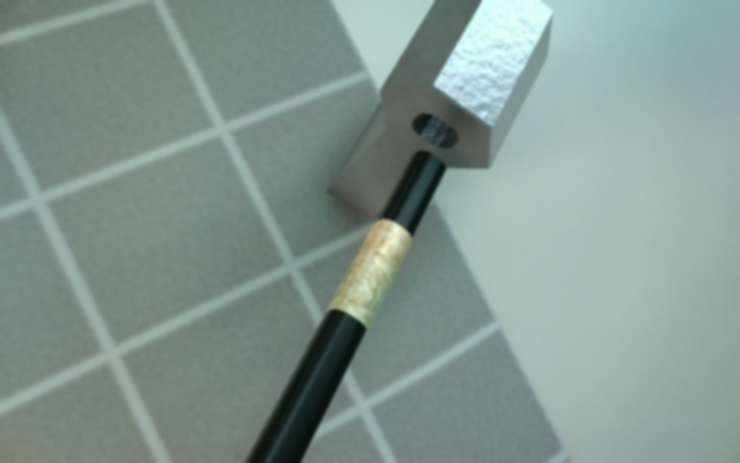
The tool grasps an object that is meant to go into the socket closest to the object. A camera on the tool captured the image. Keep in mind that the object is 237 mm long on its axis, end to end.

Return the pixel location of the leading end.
[429, 162]
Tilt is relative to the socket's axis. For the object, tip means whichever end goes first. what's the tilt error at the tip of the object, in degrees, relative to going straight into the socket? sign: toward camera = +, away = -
-10°
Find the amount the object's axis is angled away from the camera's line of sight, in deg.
51°
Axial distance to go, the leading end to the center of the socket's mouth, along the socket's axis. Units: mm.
6.0 mm
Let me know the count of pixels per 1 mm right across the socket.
5.0
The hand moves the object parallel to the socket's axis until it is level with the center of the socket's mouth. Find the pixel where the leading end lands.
[441, 139]
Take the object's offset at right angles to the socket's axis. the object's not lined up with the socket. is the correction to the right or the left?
to the left
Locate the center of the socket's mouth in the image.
[435, 131]
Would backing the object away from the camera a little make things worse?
Yes
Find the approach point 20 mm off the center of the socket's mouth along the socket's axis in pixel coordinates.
[390, 211]
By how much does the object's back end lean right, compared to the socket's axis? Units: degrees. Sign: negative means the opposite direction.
1
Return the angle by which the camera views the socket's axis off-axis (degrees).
59°
